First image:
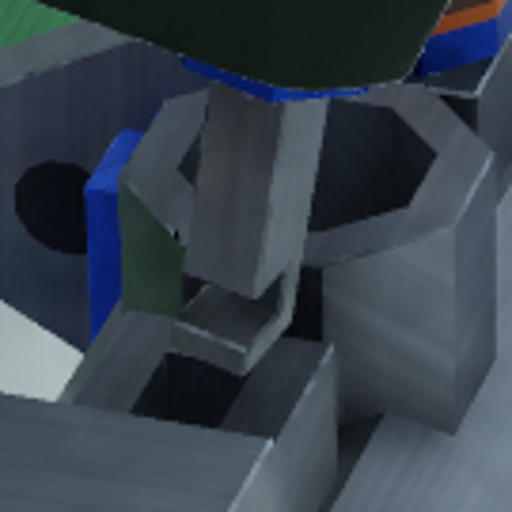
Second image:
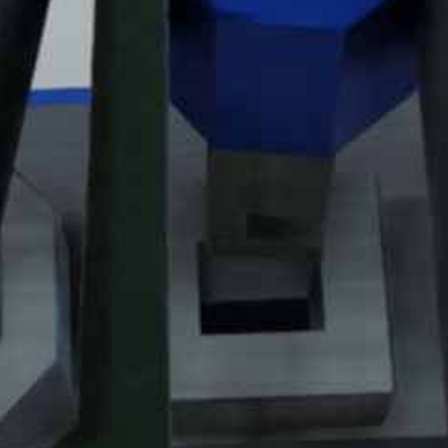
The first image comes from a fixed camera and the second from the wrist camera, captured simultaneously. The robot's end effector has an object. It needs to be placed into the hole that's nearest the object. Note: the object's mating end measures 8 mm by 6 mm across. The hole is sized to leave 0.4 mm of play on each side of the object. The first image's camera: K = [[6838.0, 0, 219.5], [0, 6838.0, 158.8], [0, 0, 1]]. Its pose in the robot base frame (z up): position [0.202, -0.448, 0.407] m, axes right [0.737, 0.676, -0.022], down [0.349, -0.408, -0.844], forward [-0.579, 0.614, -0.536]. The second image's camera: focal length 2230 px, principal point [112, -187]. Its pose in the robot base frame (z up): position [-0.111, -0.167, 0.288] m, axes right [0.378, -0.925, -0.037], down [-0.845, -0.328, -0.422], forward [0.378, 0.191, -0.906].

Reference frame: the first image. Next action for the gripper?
Tilt the object's back end 8° left and 4° farther from the camera, pivoting on its leading end. Roll it 8° counterclockwise, as seen from its back end. Shift the object 2.9 mm left and 1.5 mm farther from the camera. Then guide it straight in.
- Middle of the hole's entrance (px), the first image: [190, 392]
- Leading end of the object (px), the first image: [230, 336]
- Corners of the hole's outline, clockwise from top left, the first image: [165, 351], [255, 366], [216, 433], [125, 418]
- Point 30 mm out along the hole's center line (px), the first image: [179, 32]
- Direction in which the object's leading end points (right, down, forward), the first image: [-0.13, 0.80, 0.59]
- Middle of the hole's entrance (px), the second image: [260, 285]
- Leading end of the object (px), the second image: [266, 218]
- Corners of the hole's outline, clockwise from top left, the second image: [195, 240], [319, 235], [326, 331], [200, 336]
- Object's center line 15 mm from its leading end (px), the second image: [273, 120]
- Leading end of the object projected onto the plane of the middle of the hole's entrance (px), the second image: [264, 239]
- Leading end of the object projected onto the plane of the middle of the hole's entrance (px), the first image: [231, 403]
